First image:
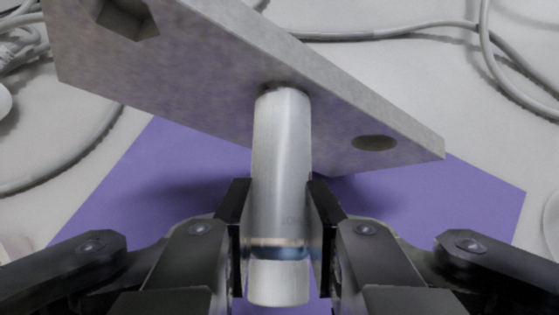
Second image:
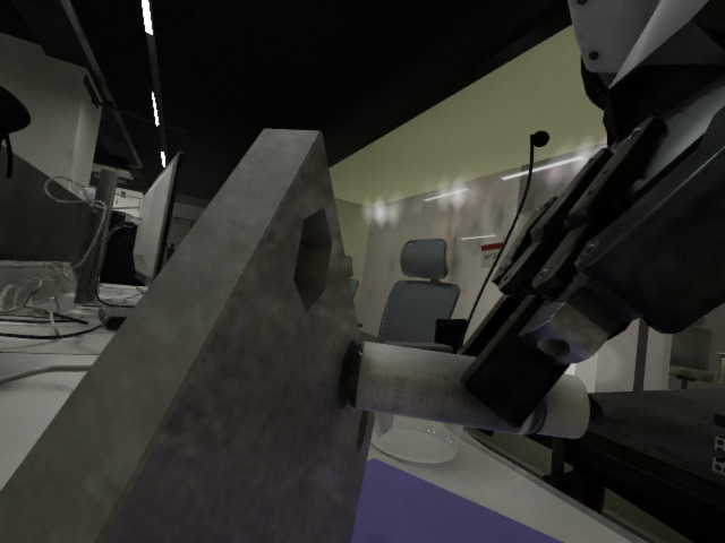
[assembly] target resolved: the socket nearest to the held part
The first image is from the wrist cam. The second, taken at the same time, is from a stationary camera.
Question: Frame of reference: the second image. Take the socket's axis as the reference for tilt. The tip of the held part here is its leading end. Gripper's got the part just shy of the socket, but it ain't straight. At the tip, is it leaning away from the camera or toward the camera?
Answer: Toward
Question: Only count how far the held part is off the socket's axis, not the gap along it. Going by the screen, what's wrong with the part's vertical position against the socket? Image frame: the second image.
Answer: It's high
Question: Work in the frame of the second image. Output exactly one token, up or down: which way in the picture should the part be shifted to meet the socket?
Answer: down
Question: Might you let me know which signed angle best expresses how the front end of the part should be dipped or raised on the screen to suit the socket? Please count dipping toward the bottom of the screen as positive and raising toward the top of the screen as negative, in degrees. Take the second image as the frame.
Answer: -2°
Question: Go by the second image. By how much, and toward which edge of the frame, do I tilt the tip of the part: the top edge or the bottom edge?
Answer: 2° toward the top edge
